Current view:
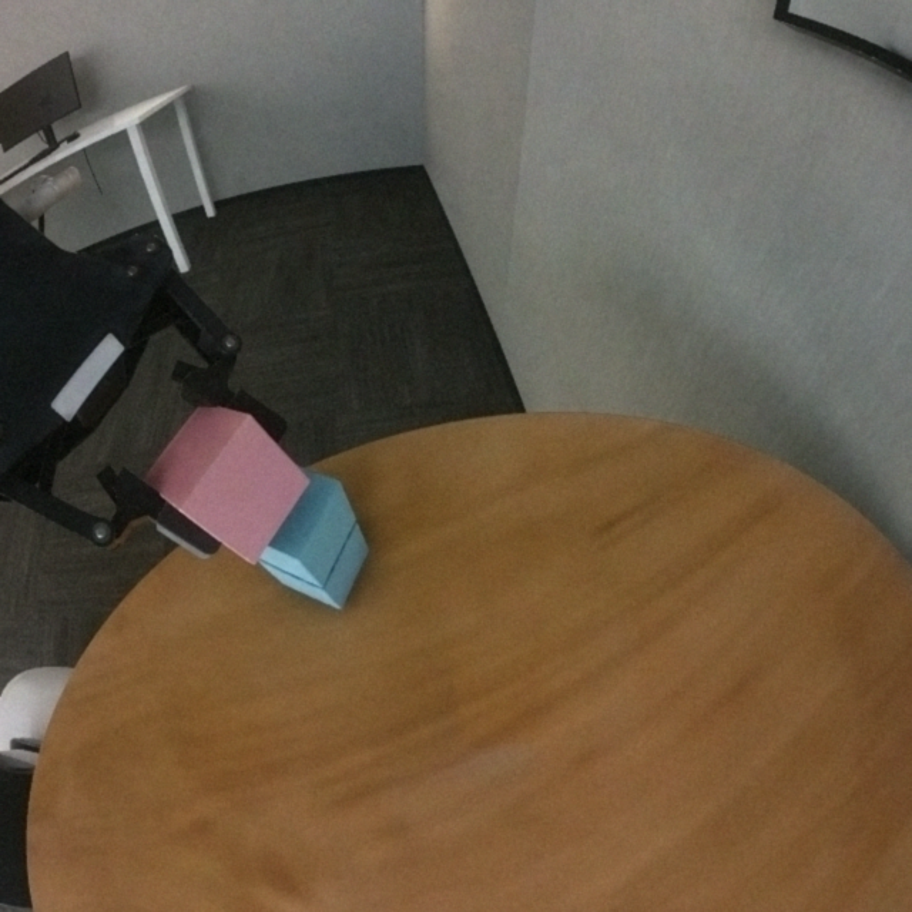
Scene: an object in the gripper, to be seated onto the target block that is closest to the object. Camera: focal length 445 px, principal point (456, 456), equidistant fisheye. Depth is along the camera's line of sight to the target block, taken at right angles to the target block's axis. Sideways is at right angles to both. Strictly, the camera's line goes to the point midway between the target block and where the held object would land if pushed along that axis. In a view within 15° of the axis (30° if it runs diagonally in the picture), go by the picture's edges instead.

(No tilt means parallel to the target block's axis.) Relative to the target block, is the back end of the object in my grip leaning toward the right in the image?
No
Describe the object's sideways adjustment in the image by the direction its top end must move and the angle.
Right, 9.3°
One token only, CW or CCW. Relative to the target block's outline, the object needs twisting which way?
CCW
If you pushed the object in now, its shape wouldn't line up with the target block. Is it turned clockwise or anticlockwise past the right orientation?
It's turned clockwise past it.
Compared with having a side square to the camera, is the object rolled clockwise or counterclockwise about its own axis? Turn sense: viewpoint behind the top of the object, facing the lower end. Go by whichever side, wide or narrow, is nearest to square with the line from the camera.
counterclockwise
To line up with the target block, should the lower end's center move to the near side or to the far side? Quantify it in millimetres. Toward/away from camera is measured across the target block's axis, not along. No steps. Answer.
1 mm to the far side
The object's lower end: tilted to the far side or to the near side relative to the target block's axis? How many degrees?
18.0° to the near side
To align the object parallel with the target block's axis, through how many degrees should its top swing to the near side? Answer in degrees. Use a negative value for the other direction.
18.0
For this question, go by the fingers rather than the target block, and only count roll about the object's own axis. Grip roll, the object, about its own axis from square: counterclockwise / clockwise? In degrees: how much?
8.0° clockwise
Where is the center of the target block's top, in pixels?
(280, 503)
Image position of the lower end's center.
(255, 507)
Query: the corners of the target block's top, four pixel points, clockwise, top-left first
(267, 452), (341, 480), (297, 561), (223, 525)
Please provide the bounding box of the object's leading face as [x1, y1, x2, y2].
[207, 459, 312, 566]
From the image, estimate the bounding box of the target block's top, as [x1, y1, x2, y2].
[223, 452, 341, 561]
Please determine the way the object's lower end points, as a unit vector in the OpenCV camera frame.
[0.31, 0.59, 0.74]
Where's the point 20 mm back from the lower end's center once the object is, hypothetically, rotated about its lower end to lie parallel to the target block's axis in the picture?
(230, 475)
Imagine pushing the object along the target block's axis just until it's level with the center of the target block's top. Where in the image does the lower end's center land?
(264, 517)
